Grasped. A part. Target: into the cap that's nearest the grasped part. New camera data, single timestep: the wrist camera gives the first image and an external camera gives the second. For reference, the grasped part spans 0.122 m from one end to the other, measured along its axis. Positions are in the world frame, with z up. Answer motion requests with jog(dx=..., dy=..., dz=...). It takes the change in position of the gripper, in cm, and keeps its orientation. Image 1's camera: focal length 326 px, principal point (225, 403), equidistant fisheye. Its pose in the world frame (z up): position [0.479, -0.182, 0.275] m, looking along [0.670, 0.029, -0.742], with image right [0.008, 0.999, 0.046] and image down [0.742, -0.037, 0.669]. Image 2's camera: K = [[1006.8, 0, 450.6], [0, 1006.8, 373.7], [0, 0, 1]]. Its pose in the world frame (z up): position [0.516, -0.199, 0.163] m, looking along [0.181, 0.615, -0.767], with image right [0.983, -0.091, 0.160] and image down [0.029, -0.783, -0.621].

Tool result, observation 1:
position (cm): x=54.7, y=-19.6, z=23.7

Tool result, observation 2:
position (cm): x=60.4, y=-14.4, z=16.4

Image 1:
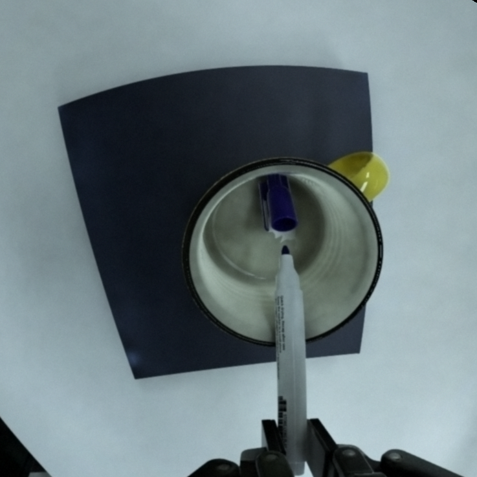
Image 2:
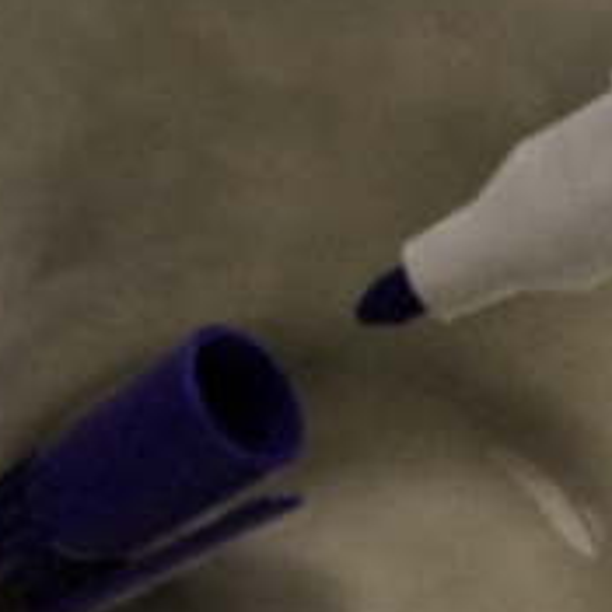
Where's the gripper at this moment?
x=60.4, y=-14.4, z=16.4
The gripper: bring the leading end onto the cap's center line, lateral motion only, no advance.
jog(dx=0.2, dy=0.3, dz=-0.2)
